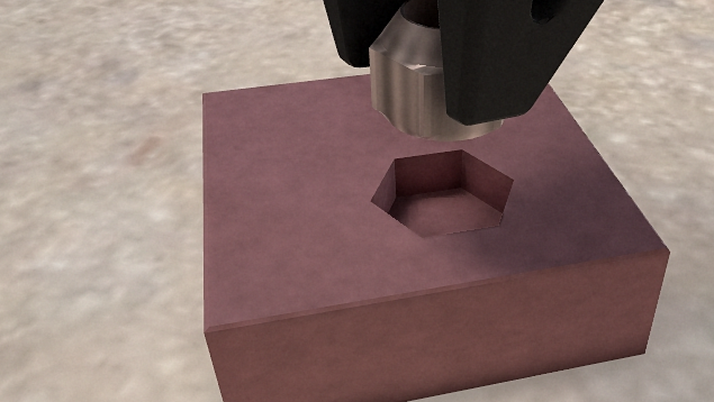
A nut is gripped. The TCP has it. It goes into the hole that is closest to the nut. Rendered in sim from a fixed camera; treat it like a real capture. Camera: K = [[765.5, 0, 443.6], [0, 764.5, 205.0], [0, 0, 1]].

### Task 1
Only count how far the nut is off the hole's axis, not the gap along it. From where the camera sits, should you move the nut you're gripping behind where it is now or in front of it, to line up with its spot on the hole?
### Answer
Behind

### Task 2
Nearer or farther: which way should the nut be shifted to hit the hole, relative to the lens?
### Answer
Farther

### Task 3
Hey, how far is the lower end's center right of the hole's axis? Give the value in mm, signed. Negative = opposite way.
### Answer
0.3

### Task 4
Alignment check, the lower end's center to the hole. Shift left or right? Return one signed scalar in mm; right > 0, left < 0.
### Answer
-0.3
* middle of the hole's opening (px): (443, 190)
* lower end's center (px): (445, 108)
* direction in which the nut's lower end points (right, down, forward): [-0.01, 0.80, 0.61]
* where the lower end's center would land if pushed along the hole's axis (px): (444, 229)
